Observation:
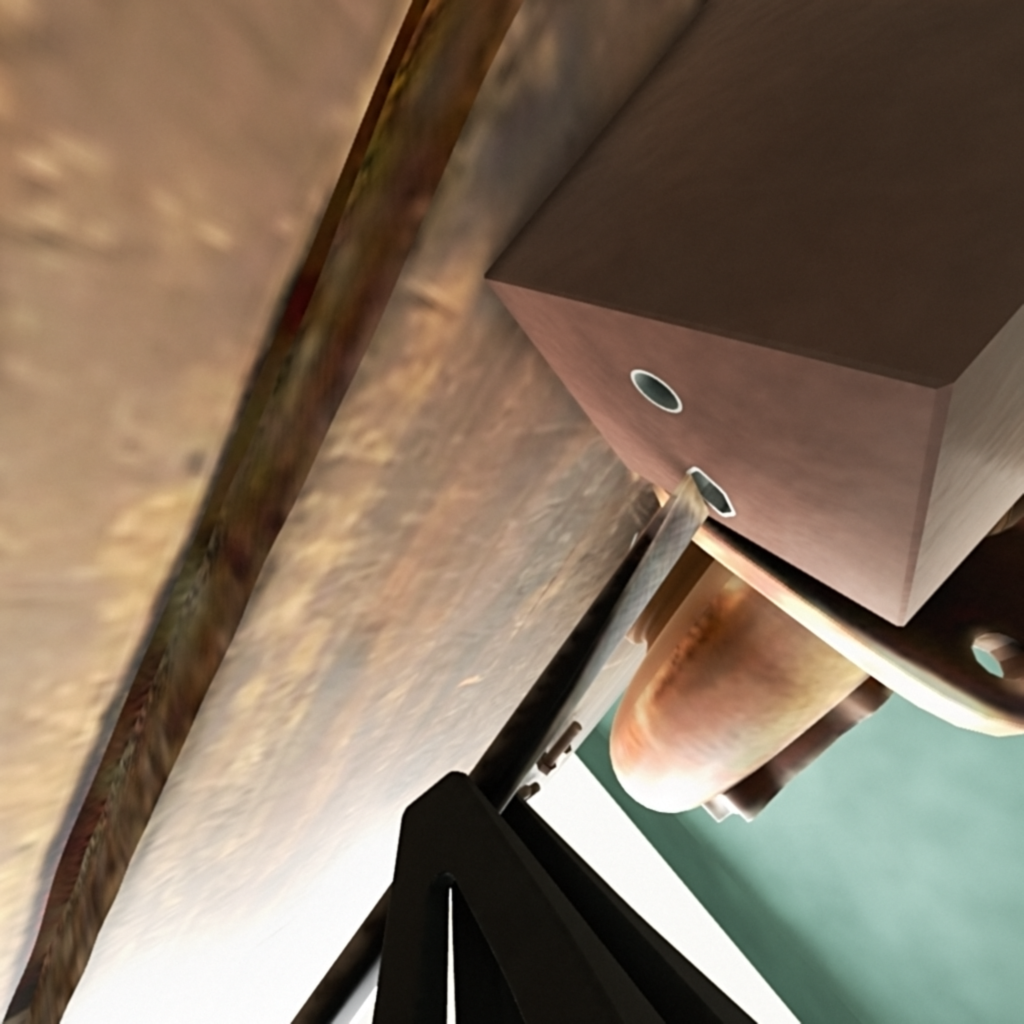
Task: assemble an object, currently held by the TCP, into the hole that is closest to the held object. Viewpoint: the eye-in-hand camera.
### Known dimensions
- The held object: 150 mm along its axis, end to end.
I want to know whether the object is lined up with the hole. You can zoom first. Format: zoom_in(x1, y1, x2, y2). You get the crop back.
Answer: zoom_in(480, 400, 800, 720)
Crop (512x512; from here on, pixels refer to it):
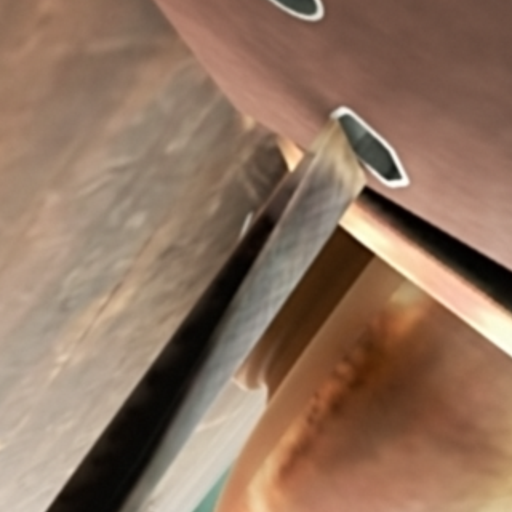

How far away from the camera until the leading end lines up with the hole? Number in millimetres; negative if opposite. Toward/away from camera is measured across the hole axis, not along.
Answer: -2.8

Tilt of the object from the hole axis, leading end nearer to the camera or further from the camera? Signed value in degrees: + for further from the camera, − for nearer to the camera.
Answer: 6

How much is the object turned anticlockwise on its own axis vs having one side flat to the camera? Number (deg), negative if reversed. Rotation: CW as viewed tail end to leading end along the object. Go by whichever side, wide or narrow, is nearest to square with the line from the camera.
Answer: 28

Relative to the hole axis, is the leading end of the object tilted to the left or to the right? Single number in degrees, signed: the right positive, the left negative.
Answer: -5

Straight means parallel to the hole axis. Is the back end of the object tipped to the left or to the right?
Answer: right
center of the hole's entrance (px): x=369, y=149
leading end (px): x=350, y=151
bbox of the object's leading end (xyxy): [328, 115, 369, 182]
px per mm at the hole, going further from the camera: 2.0
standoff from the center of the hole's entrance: 0.9 mm
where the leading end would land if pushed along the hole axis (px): x=354, y=145
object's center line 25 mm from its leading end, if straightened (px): x=227, y=292
